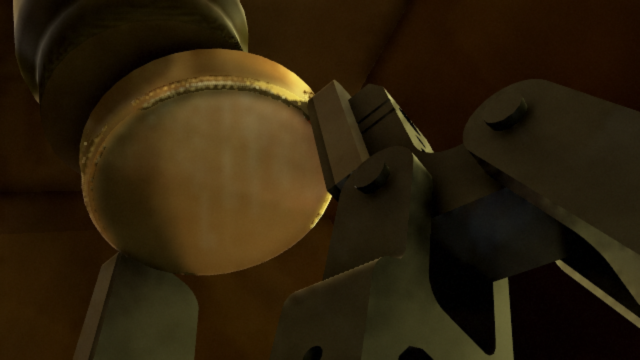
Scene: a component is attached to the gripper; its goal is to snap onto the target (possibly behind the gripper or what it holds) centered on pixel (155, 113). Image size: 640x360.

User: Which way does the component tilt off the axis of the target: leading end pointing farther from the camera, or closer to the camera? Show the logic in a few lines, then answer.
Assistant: If it were straight, the component would be seen about 45° from end-on
It's seen about 37° from end-on
Its rear end leans 45 - 37 = 8° closer to the camera, so its leading end points farther from the camera
Final answer: farther

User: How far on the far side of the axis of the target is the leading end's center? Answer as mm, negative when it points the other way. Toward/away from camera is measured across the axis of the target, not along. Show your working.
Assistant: Leading end at (210, 158), target at (155, 113)
Gap along the axis ≈ 8.2 mm
Pushed straight on, it lands at (202, 133)
Its miss has a component of 30.8 px farther from the camera
Scale that way ≈ 3.63 px/mm
Offset = 30.8 / 3.63 = 8.5 mm
Final answer: +8.5

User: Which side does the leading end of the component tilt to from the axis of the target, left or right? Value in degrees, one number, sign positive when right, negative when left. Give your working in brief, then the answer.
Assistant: Leading end at (210, 158)
10 mm back along its center line: (216, 188)
If it were straight, that would be at (221, 192)
The difference has a component of 4.4 px left
At about 5.13 px/mm, that's 4.4 / 5.13 = 0.9 mm
Its rear end leans asin(0.9 / 10) = 5° that way, so its leading end points right
Final answer: +5

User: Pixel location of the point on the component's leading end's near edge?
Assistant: (182, 49)
